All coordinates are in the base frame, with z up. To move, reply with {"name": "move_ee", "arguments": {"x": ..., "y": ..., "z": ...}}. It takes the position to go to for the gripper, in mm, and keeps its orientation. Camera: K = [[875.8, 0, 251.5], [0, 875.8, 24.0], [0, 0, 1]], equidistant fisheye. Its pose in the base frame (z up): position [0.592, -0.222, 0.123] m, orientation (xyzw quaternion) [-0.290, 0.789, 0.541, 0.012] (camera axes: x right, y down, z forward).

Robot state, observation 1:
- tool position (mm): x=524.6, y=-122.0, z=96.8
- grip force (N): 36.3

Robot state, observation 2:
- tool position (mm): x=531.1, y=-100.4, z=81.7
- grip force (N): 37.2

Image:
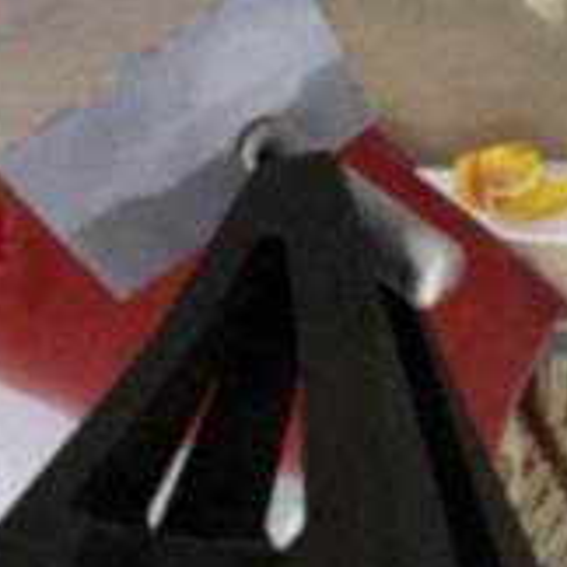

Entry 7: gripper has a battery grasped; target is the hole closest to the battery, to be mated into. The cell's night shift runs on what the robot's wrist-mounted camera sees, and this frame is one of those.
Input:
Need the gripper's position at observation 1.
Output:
x=524.6, y=-122.0, z=96.8

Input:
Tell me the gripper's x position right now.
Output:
531.1
